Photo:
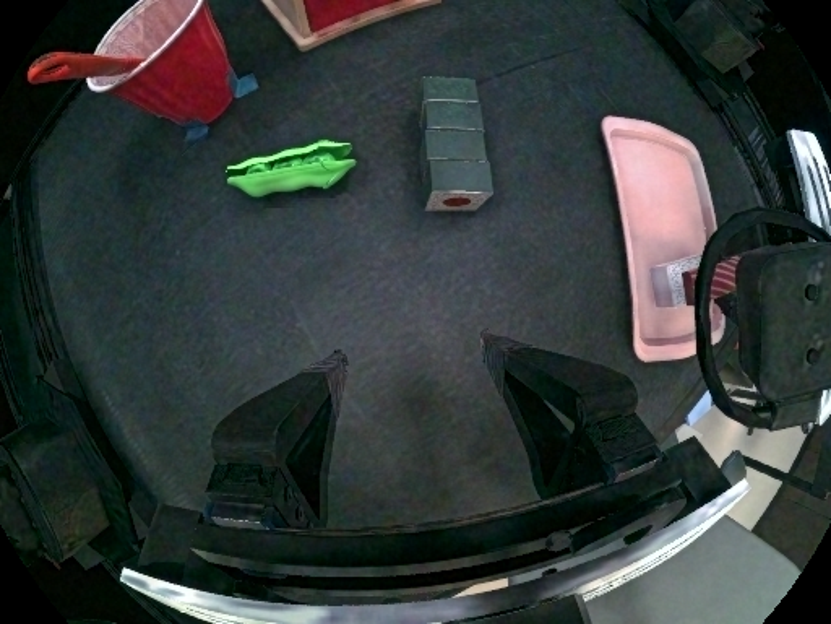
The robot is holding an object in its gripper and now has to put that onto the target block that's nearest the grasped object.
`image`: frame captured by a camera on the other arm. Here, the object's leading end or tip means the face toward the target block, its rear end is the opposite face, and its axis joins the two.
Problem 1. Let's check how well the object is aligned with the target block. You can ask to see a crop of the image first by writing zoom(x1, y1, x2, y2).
zoom(620, 190, 790, 360)
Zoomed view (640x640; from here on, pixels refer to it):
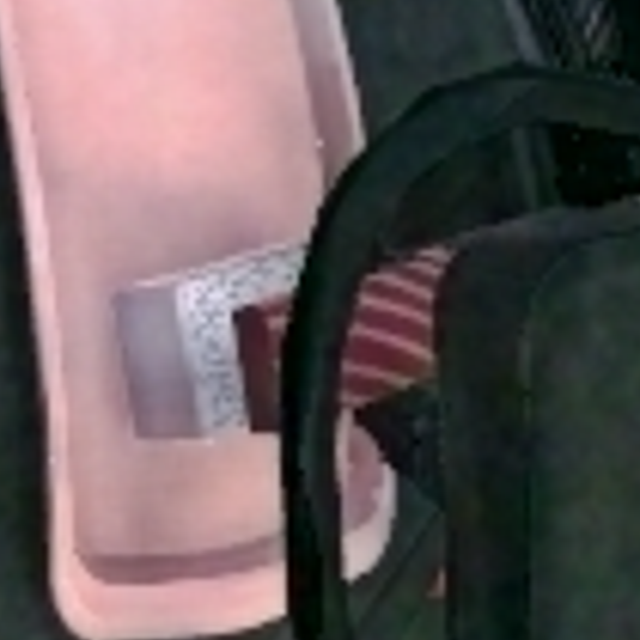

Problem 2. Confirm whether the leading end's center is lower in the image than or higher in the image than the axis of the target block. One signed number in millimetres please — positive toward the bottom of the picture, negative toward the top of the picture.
1.2

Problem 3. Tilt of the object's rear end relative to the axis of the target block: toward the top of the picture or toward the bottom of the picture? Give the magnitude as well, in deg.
1° down

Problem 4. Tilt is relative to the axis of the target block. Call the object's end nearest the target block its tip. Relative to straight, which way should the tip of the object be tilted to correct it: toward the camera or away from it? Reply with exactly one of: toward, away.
toward

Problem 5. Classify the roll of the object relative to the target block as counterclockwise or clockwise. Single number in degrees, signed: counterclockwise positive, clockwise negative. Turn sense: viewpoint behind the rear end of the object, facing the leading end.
0

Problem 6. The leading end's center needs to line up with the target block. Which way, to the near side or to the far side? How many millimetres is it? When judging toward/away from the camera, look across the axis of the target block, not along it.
Hard to tell from this view: probably between 11.0 mm to the far side and 23.0 mm to the far side. A closer look or another angle would help.

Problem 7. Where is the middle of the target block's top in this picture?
(276, 334)

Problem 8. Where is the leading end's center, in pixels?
(347, 334)

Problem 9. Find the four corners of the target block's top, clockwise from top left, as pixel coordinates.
(176, 282), (333, 235), (358, 380), (204, 448)

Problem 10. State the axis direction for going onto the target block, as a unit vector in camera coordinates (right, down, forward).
[-0.07, -0.02, 1.00]

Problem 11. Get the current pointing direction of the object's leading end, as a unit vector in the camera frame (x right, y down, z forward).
[0.05, -0.05, 1.00]

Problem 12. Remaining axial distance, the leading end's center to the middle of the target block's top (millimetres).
31.7 mm

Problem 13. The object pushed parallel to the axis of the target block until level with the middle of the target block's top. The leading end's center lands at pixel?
(243, 342)
